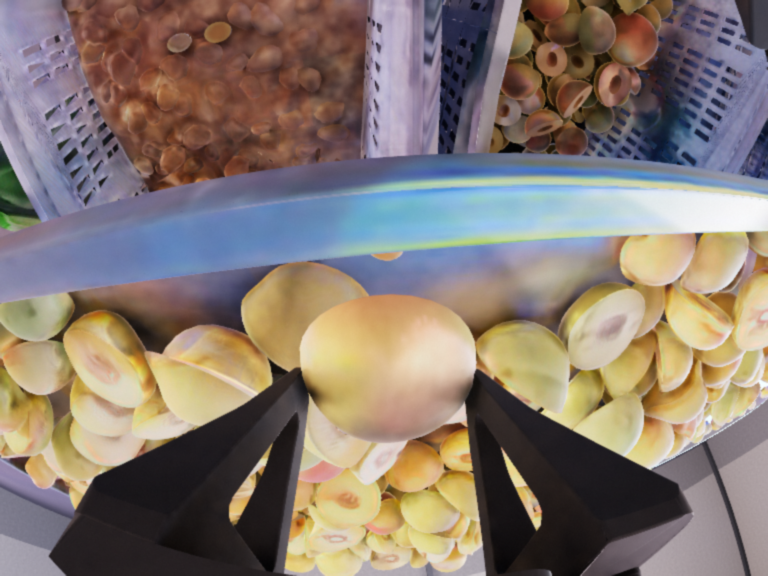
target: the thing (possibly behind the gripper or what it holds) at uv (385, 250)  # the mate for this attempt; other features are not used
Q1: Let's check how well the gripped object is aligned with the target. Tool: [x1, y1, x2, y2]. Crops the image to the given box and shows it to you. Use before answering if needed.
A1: [230, 170, 560, 500]
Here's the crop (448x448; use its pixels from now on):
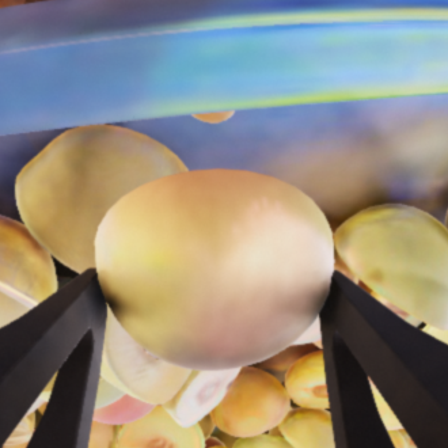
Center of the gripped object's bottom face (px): (215, 258)
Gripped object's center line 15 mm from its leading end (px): (215, 312)
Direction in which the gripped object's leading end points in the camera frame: [0.01, -0.64, 0.77]
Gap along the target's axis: 53.3 mm
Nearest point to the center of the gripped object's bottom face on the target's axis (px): (238, 255)
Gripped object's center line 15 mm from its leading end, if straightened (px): (224, 315)
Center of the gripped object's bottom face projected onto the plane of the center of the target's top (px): (193, 109)
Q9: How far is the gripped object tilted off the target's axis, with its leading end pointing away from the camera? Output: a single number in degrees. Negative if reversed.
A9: +7
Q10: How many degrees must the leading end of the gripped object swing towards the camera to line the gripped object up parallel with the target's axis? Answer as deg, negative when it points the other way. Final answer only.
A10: +7
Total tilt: 10°
